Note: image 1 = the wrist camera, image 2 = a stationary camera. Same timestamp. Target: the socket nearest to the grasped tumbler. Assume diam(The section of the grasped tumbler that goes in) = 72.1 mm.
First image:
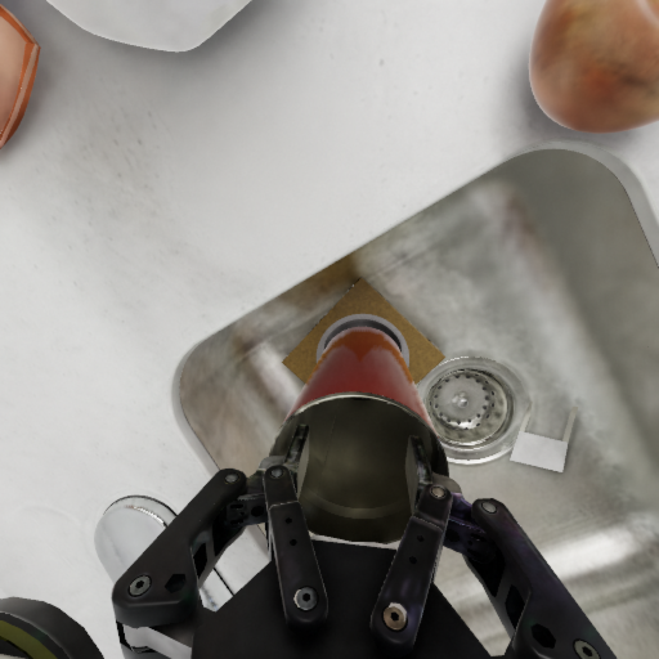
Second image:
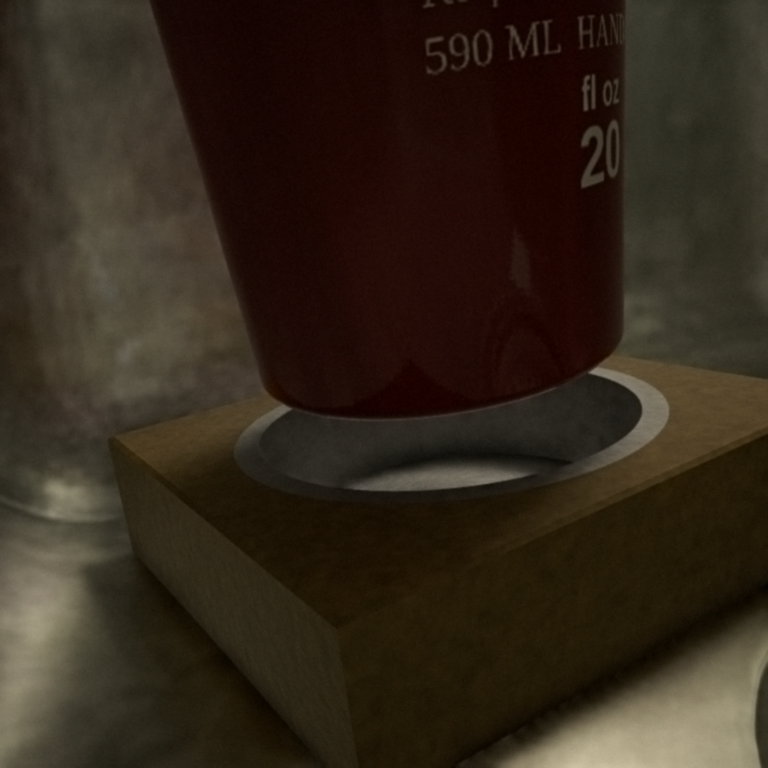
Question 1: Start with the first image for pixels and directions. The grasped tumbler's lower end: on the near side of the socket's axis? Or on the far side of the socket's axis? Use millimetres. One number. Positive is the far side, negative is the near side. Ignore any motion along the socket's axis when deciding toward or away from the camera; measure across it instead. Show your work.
The first image: leading end at x=362, y=364, socket at x=362, y=359
The second image: leading end at x=439, y=353, socket at x=445, y=415
Let g be the gap along the axis, d the offset away from the first image's camera, and s the offset to the right in the first image
s ≈ 0.1 mm
In the first image it looks 3.9 mm out along the axis: 0.29 g + 0.96 d = 3.9
In the second image it looks 12.1 mm out along the axis: 0.95 g - 0.3 d - 0.06 s = 12.1
Solving: g = 12.8 mm, d = 0.2 mm
Answer: +0.2

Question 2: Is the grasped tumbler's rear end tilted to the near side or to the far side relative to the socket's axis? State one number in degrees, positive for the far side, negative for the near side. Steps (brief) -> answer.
If it were straight, the grasped tumbler would be seen about 18° from end-on
It's seen about 22° from end-on
Its rear end leans 22 - 18 = 4° to the far side, so its leading end points to the near side
Answer: +4
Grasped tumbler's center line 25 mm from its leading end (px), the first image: x=361, y=376
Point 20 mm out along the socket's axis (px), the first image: x=362, y=366
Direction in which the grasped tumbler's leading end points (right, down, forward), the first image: [0.11, -0.29, 0.95]
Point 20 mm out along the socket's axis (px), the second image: x=434, y=317
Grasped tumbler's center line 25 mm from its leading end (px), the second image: x=420, y=225
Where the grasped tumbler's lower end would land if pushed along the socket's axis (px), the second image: x=446, y=415
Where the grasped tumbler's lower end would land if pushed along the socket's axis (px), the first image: x=362, y=359
